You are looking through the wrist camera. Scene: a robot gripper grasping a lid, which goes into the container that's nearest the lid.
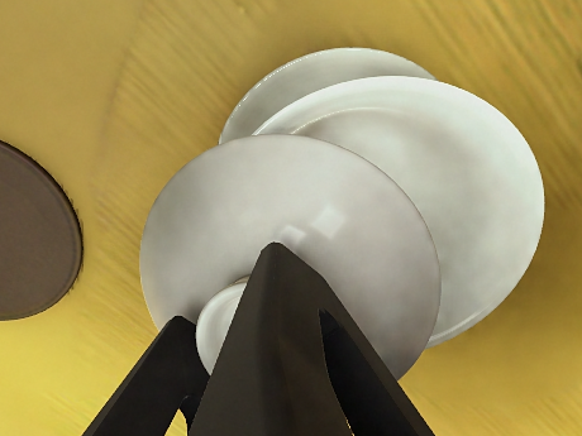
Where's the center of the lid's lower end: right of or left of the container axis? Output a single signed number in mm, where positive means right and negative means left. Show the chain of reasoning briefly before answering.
Leading end at [277, 279], container at [369, 239]
Gap along the axis ≈ 11.4 mm
Pushed straight in, it lands at [274, 253]
Its miss has a component of 94.6 px left
Scale that way ≈ 3.69 px/mm
Offset = 94.6 / 3.69 = 25.6 mm
So: -25.6

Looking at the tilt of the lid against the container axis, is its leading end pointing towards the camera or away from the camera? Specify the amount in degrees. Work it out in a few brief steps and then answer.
Leading end at [277, 279]
10 mm back along its center line: [272, 298]
If it were straight, that would be at [280, 306]
The difference has a component of 8.1 px towards the camera
At about 3.58 px/mm, that's 8.1 / 3.58 = 2.3 mm
Its rear end leans asin(2.3 / 10) = 13° that way, so its leading end points away from the camera
So: 13 degrees away

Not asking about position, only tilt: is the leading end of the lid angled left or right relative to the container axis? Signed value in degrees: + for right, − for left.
7

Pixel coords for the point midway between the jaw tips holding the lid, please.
[242, 297]

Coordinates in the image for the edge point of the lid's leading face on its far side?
[314, 408]

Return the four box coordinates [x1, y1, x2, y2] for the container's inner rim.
[219, 90, 531, 354]

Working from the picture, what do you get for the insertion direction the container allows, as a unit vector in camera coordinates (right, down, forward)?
[0.06, -0.37, 0.93]
